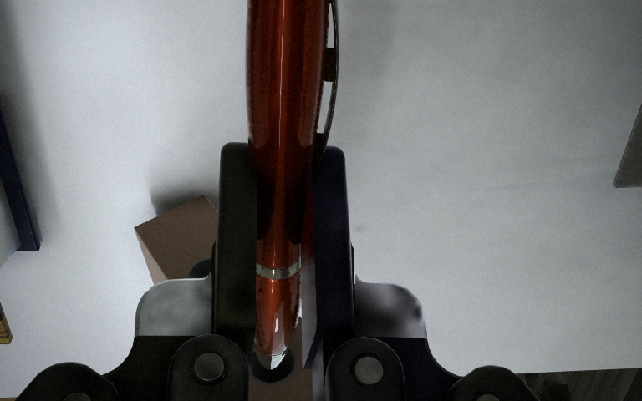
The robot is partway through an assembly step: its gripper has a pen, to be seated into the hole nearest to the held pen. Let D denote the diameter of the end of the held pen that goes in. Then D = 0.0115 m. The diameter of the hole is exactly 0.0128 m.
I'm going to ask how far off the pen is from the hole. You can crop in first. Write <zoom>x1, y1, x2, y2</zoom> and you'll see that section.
<zoom>170, 191, 380, 401</zoom>
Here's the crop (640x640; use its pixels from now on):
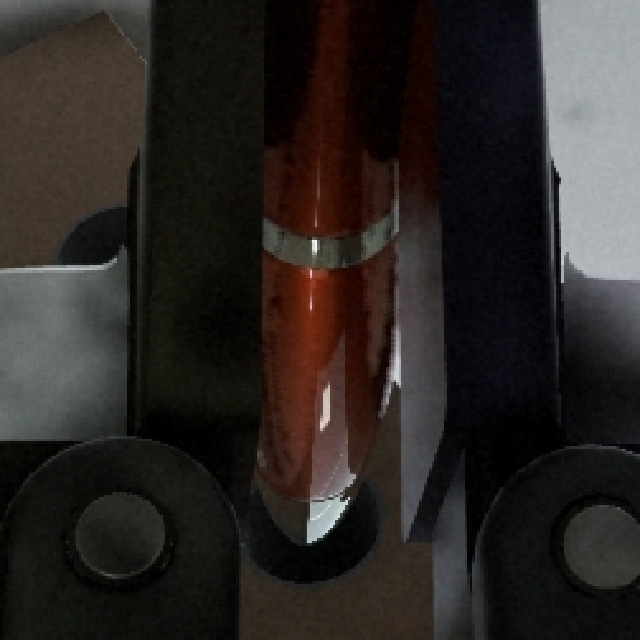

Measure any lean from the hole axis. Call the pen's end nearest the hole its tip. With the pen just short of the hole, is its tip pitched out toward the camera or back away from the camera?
Back away from the camera

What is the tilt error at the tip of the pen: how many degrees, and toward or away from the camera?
9.2° away from the camera

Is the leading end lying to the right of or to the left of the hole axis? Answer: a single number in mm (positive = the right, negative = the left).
-0.5

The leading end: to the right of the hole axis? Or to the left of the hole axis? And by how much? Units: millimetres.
0.5 mm left

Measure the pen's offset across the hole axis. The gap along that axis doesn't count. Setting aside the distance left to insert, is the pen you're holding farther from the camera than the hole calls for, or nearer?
Nearer

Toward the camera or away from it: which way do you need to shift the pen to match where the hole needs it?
Away

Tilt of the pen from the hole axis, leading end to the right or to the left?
Left

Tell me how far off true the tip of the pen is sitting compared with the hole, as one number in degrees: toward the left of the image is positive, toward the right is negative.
5.8°
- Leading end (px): [306, 527]
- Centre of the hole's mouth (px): [310, 521]
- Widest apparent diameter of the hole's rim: 140 px
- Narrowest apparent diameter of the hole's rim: 118 px
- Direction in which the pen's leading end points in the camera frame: [-0.07, 0.61, 0.79]
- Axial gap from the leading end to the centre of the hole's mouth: 3.1 mm
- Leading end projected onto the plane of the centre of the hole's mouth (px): [310, 546]
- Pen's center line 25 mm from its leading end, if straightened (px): [271, 355]
